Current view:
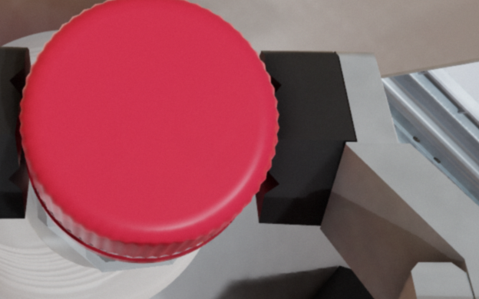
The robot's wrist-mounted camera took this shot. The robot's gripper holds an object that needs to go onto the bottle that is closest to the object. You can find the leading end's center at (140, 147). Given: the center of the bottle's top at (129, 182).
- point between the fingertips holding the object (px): (143, 73)
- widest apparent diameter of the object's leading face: 229 px
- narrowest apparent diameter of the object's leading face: 223 px
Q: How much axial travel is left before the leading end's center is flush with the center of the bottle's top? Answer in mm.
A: Hard to tell when looking along the axis: roughly 0 to 8 mm. A side view would settle it.
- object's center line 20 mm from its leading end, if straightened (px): (172, 146)
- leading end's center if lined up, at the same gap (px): (135, 183)
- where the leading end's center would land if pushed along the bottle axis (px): (135, 147)
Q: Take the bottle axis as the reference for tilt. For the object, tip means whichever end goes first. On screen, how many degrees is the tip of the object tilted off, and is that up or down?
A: 11°, down
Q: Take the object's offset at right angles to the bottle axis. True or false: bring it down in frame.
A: True
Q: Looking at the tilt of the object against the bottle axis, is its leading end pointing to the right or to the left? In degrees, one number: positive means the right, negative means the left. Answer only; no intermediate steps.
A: 8
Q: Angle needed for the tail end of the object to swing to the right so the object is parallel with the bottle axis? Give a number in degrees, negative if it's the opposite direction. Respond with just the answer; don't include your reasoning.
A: 8
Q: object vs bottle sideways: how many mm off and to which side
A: 0.8 mm, right
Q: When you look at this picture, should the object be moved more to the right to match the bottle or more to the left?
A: left
